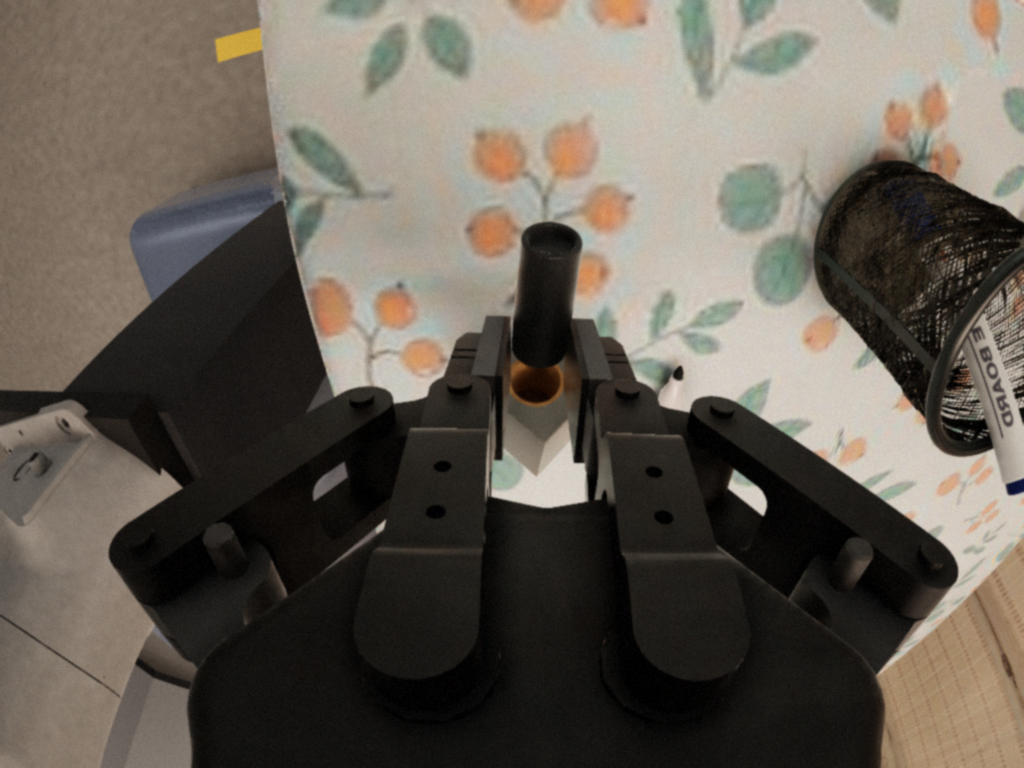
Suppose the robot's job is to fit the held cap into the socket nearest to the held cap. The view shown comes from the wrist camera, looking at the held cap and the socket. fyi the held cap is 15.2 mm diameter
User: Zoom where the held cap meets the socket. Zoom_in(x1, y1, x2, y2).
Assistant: zoom_in(420, 180, 700, 460)
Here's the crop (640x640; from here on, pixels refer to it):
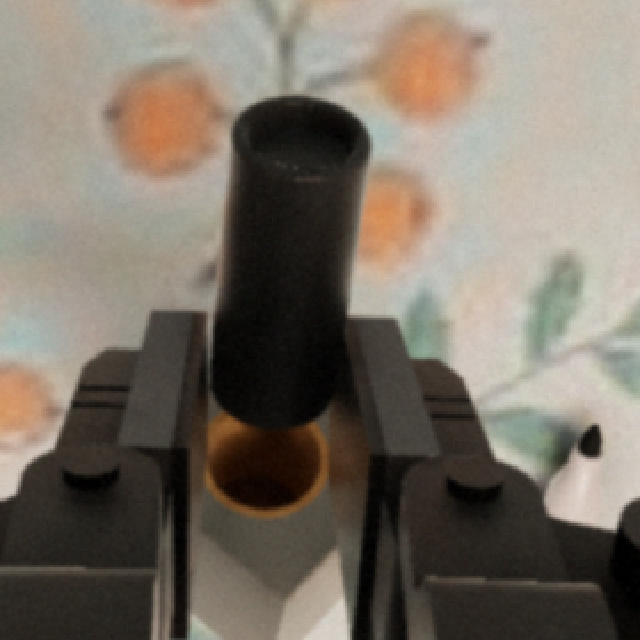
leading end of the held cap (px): (272, 382)
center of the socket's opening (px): (264, 457)
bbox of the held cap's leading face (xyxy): [209, 337, 334, 431]
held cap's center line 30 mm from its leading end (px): (295, 190)
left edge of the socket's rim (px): (207, 449)
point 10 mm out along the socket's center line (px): (268, 422)
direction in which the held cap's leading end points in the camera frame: [-0.04, 0.60, 0.80]
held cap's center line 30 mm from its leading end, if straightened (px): (293, 227)

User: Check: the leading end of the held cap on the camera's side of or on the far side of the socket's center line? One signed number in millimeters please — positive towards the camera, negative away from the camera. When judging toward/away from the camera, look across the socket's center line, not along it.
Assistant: 2

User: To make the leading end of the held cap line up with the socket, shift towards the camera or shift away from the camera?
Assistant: away

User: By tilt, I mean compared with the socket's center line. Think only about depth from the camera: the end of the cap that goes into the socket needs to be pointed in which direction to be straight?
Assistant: Away from the camera
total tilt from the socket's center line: 10.2°
